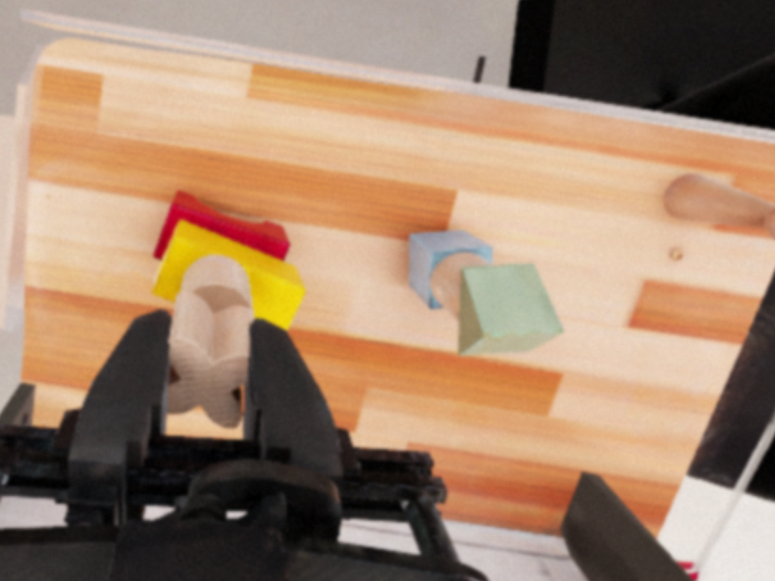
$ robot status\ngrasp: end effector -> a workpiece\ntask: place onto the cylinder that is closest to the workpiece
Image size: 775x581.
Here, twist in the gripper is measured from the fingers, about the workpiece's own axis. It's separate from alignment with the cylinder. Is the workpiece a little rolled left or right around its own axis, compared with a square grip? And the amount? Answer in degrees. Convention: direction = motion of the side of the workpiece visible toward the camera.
10 degrees right
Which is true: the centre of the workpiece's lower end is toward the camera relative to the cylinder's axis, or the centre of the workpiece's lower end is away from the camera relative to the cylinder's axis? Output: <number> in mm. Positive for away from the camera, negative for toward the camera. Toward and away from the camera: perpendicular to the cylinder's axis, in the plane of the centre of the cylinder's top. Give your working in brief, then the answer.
Leading end at [207, 332], cylinder at [214, 320]
Gap along the axis ≈ 19.8 mm
Pushed straight on, it lands at [209, 304]
Its miss has a component of 15.3 px toward the camera
Scale that way ≈ 2.55 px/mm
Offset = 15.3 / 2.55 = 6.0 mm
Final answer: -6.0
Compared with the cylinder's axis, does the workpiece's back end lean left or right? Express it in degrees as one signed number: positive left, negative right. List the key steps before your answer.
Leading end at [207, 332]
20 mm back along its center line: [205, 374]
If it were straight, that would be at [205, 368]
The difference has a component of 0.4 px right
At about 3.56 px/mm, that's 0.4 / 3.56 = 0.1 mm
Its back end leans asin(0.1 / 20) = 0° that way
Final answer: 0
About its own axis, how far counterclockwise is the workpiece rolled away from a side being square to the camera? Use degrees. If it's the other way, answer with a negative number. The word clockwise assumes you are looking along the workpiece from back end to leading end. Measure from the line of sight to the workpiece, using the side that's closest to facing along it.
-11
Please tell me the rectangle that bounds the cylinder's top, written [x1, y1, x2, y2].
[175, 283, 254, 356]
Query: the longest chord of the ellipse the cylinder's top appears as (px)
78
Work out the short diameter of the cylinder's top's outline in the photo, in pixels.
72
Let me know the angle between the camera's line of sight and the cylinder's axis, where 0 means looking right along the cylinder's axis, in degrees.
28
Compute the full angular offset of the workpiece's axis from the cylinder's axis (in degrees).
5
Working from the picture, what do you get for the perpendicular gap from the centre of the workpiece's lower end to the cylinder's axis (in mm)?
6.4
